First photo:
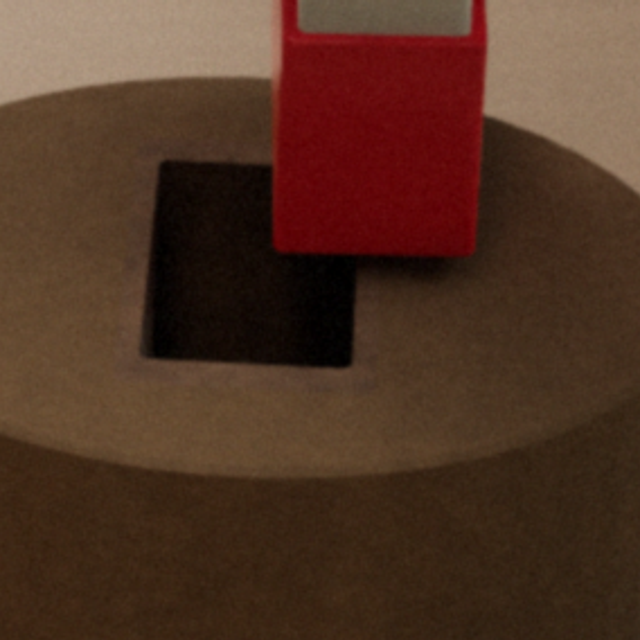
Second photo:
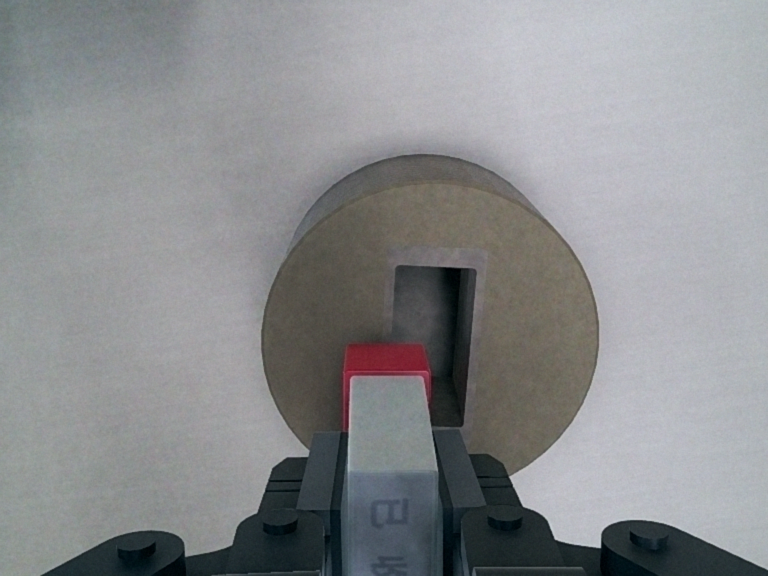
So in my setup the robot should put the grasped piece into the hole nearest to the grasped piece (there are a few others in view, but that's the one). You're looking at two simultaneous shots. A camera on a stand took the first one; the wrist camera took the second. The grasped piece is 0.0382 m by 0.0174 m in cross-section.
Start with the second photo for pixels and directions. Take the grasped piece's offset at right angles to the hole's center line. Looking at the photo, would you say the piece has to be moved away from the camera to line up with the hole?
No
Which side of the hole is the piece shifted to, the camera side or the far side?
The far side, 15.9 mm.
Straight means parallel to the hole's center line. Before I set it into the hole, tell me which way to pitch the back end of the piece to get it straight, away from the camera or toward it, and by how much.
Away from the camera by 7°
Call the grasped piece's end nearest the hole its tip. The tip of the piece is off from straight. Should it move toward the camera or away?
toward
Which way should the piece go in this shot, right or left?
It should go right.
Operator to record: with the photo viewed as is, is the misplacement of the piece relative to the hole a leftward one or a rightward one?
Leftward
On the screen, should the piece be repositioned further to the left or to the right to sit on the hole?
It should be repositioned further to the right.
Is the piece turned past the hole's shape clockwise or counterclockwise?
counterclockwise
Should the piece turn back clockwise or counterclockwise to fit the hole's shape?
clockwise
